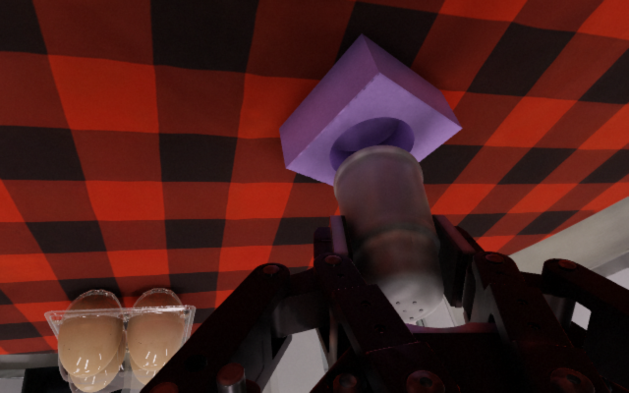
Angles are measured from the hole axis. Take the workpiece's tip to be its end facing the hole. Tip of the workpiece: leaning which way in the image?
Right

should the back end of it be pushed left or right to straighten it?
right

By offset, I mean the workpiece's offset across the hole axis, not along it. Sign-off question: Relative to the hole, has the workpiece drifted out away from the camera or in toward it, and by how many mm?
Out away from the camera, 3.8 mm

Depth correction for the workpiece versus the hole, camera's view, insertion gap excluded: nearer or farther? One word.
nearer

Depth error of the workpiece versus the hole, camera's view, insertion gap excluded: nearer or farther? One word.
farther

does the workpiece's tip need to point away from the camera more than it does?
no

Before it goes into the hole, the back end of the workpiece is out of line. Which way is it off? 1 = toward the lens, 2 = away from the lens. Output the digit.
1

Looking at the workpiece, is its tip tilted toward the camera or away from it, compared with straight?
away

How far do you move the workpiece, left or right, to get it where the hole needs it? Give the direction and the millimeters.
2.6 mm right

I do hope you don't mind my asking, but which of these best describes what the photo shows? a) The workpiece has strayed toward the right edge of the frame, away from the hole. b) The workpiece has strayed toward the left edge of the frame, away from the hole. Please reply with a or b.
b
